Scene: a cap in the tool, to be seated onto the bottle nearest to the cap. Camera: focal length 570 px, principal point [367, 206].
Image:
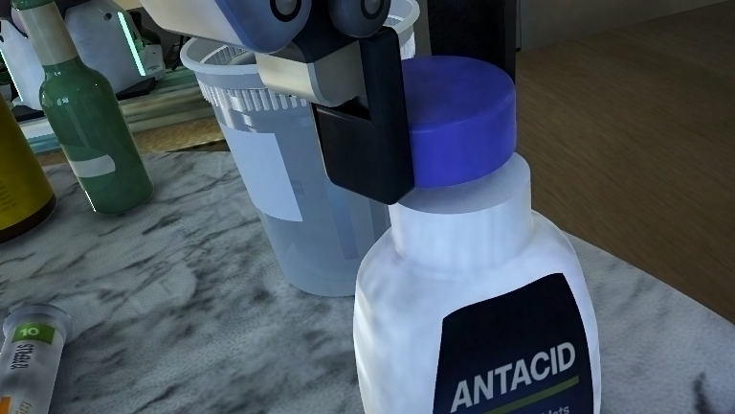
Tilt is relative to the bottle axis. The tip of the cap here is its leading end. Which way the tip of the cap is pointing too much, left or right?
It points too much to the left.

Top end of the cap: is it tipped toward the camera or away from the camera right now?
toward

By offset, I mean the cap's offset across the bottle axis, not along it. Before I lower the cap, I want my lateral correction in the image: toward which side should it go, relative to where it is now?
The right.

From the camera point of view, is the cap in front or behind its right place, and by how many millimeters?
Behind, 3.8 mm

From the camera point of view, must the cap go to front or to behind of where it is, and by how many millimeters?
To front, 3.8 mm
